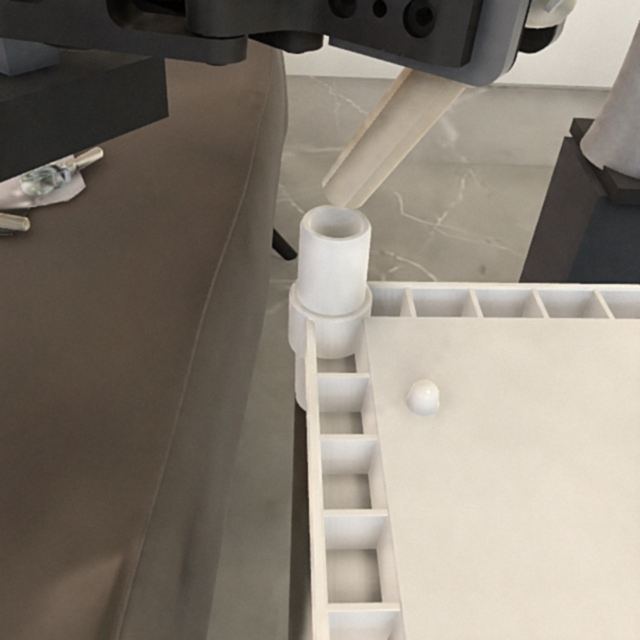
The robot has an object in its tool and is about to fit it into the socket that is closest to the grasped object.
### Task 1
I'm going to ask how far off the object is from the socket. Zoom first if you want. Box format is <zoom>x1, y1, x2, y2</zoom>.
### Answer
<zoom>200, 0, 490, 290</zoom>
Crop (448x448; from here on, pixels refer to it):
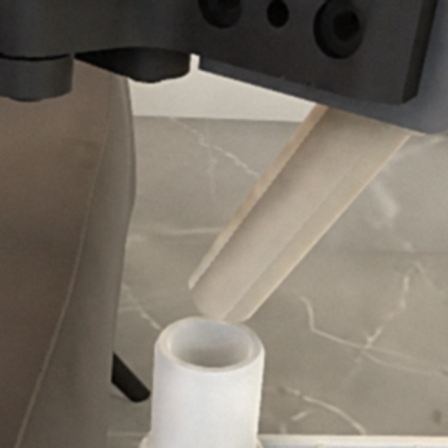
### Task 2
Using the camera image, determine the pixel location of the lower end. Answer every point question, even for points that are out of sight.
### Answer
(214,299)
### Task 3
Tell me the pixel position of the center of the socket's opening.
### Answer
(210,343)
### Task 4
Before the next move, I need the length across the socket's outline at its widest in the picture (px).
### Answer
83 px
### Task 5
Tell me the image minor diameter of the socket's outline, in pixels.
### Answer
45 px
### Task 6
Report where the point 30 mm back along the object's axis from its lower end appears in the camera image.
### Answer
(306,179)
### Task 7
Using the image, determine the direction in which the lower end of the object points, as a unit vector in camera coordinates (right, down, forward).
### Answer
[-0.45, 0.46, 0.76]
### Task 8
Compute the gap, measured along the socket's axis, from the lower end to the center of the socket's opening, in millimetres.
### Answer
9.2 mm
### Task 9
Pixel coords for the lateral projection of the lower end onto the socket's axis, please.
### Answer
(213,298)
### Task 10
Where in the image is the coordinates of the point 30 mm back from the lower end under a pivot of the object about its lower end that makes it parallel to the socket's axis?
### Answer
(227,130)
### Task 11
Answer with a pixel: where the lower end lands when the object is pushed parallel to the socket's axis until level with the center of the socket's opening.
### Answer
(211,344)
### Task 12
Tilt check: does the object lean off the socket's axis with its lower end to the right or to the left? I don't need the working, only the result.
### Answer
Left
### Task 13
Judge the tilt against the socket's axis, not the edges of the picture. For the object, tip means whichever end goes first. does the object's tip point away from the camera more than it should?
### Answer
yes
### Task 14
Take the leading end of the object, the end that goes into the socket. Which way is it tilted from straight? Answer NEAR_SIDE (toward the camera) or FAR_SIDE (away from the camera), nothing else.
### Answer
FAR_SIDE
